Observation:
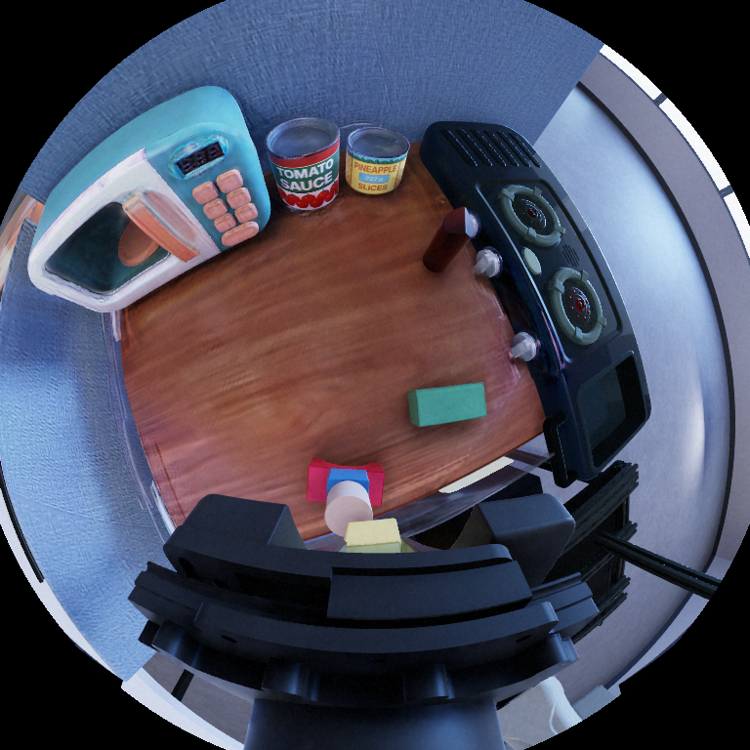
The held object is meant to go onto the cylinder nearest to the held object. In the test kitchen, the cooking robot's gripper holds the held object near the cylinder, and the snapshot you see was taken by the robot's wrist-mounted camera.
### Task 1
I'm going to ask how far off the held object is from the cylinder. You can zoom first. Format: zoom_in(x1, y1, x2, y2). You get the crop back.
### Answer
zoom_in(310, 460, 450, 600)
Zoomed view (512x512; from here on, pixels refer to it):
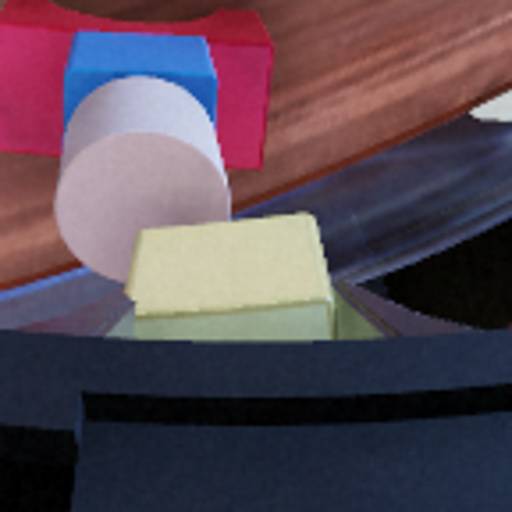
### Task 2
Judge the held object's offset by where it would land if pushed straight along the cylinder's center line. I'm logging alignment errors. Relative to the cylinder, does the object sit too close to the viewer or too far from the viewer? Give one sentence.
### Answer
It sits too far from the viewer.
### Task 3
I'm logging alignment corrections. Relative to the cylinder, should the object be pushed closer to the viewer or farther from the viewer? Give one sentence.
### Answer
It should be pushed closer to the viewer.
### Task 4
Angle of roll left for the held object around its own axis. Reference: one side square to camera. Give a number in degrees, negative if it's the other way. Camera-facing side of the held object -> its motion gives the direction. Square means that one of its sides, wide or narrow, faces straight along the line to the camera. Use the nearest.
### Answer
7.0
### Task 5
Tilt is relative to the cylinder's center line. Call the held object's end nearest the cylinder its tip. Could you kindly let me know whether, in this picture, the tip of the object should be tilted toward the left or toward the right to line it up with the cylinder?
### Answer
The tip should be tilted toward the left.
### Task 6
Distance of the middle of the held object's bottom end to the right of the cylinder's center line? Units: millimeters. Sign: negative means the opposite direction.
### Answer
12.6
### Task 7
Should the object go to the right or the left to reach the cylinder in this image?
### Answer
The left
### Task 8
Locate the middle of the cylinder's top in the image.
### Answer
x=143, y=211
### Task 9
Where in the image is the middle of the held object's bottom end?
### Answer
x=235, y=300
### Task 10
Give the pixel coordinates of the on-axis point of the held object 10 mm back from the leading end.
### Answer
x=235, y=332
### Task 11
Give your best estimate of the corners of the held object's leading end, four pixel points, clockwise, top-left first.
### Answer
x=132, y=227, x=314, y=208, x=333, y=365, x=161, y=382
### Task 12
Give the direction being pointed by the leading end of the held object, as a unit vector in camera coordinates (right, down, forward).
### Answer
[0.00, 0.07, 1.00]
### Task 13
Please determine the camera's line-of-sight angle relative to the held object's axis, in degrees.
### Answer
30.2°
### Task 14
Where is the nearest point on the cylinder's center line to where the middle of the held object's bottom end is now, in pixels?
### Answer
x=143, y=225
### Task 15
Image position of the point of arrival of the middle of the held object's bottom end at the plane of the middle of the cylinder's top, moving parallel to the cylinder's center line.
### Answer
x=231, y=284
